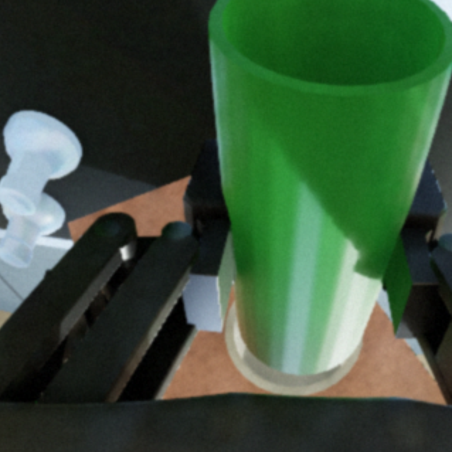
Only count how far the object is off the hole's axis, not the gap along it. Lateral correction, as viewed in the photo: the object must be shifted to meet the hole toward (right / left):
Left
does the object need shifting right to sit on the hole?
no
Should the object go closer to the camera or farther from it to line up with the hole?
Farther
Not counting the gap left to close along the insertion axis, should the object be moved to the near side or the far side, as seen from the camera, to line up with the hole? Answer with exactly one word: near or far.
far
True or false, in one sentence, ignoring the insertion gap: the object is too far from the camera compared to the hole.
False, it is not too far from the camera.
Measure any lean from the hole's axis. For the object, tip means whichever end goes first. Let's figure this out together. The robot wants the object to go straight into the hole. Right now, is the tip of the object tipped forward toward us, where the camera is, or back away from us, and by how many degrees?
Forward toward us, 4.1 degrees.
